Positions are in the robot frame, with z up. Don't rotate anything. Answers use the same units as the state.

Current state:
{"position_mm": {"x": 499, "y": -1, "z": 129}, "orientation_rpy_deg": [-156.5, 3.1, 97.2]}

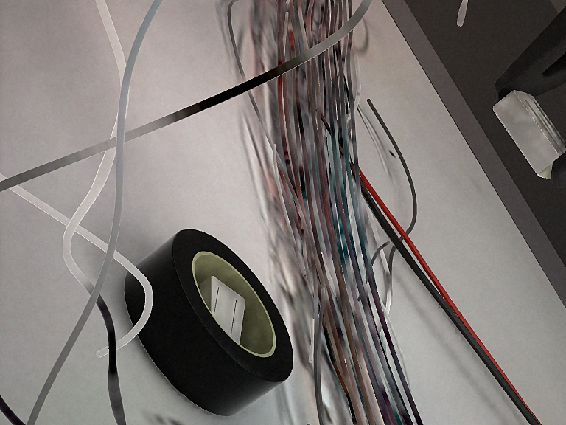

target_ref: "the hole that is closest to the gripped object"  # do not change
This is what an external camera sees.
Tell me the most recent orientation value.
[-156.5, 3.1, 97.2]
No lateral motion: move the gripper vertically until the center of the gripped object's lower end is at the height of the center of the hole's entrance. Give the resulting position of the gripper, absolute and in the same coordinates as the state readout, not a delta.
{"x": 499, "y": -1, "z": 24}
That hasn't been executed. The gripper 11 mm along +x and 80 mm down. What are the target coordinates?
{"x": 510, "y": -1, "z": 49}
